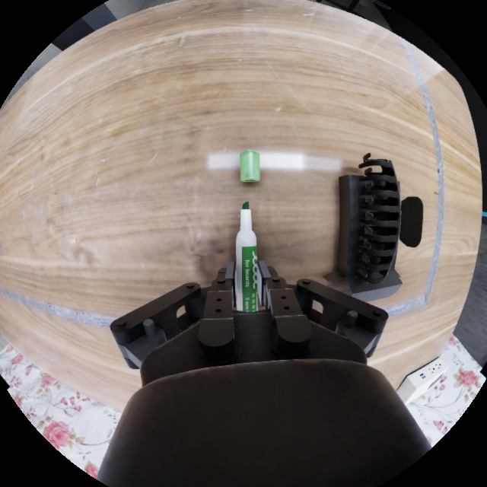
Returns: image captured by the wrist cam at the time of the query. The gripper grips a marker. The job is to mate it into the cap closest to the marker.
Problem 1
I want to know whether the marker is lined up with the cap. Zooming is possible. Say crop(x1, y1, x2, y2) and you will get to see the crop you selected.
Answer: crop(180, 150, 280, 250)
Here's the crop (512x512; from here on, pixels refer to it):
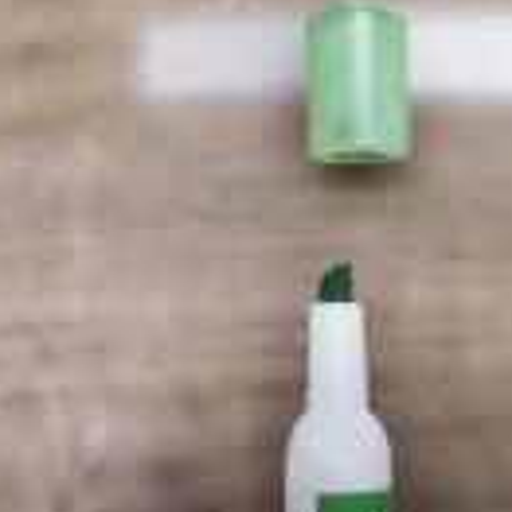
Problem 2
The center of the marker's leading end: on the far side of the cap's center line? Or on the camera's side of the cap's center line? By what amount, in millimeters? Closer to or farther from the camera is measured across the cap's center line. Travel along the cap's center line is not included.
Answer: Hard to tell from this view: probably between 20.0 mm to the camera's side and 0.0 mm. I'd look again from closer, or from another side.
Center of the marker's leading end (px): (340, 262)
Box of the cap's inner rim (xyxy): [329, 152, 388, 160]
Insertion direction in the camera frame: [-0.02, -0.98, -0.19]
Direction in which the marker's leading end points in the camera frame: [-0.02, -1.00, -0.10]
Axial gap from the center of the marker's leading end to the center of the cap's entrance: 17.4 mm
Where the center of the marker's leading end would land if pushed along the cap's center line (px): (337, 151)
